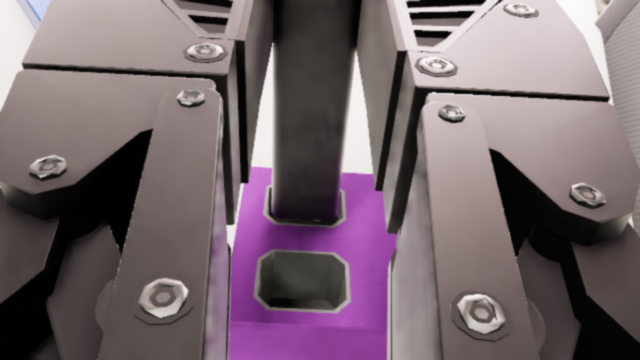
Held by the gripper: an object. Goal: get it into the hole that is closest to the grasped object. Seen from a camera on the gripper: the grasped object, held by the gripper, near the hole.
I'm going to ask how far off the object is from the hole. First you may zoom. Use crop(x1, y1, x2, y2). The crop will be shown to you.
crop(120, 0, 460, 340)
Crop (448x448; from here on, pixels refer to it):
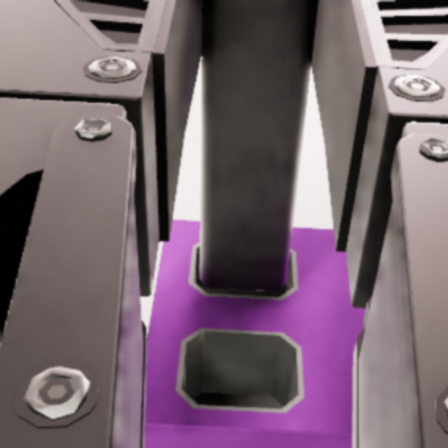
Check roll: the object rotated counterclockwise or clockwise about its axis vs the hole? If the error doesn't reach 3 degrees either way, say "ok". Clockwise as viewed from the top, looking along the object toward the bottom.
ok
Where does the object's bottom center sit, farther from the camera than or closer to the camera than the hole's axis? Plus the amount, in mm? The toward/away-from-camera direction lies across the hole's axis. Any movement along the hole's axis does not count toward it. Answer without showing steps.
closer, 4.7 mm
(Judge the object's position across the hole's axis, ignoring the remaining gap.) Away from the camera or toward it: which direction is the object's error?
Toward the camera.
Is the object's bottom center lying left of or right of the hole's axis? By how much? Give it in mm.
0.0 mm
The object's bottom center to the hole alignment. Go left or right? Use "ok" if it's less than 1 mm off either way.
ok
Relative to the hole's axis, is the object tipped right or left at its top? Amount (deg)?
left, 1 degree
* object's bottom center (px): (243, 275)
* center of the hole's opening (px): (244, 267)
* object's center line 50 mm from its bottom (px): (254, 83)
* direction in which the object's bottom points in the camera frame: [-0.06, 0.78, 0.63]
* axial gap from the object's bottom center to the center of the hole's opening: 1.5 mm
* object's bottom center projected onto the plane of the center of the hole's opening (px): (242, 280)
